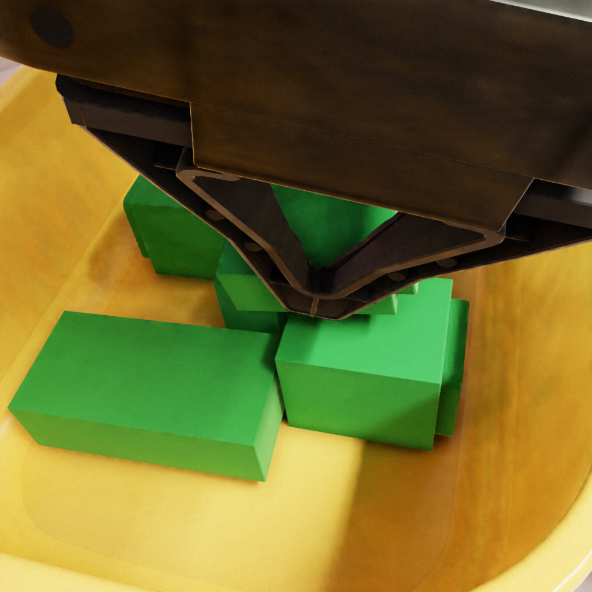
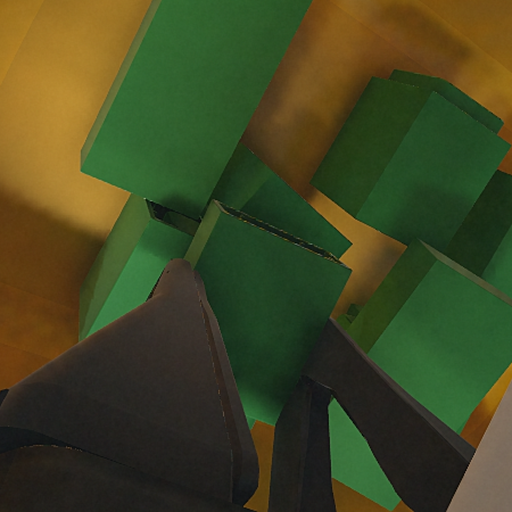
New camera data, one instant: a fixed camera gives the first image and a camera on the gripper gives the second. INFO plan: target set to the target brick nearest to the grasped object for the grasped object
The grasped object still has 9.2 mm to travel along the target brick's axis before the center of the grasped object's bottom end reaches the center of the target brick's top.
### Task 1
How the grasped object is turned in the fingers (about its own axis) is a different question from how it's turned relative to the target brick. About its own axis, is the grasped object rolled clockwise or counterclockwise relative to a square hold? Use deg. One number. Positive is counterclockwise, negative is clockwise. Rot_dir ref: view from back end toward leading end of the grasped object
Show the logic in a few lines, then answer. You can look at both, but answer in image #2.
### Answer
Across its leading end, its midline runs from (202, 368) to (272, 225)
Square in the fingers, that would run from (201, 368) to (273, 226)
So it's rolled about 1° counterclockwise
=> 1

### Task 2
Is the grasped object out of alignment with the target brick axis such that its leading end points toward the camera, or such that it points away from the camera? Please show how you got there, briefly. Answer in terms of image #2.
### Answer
If it were straight, the grasped object would be seen about 33° from end-on
It's seen about 22° from end-on
Its back end leans 33 - 22 = 11° toward the camera, so its leading end points away from the camera
=> away

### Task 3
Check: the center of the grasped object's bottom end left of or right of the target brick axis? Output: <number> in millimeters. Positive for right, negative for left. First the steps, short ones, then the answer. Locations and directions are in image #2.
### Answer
Leading end at (237, 297), target brick at (172, 307)
Gap along the axis ≈ 9.2 mm
Pushed straight on, it lands at (227, 279)
Its miss has a component of 61.6 px right
Scale that way ≈ 4.0 px/mm
Offset = 61.6 / 4.0 = 15.4 mm
=> 15.4

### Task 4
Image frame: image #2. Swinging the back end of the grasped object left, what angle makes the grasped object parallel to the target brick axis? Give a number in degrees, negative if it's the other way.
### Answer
-2
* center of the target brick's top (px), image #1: (366, 317)
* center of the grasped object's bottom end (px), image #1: (324, 257)
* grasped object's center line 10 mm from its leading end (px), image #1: (315, 232)
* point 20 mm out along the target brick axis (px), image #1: (365, 259)
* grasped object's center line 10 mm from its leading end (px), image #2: (244, 313)
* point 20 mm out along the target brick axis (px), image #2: (186, 354)
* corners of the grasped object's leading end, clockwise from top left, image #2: (212, 198), (328, 251), (260, 390), (141, 346)
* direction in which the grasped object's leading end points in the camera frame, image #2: [-0.18, -0.14, 0.97]
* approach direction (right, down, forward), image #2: [-0.27, -0.30, 0.91]
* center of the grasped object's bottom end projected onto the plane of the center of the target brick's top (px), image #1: (326, 283)
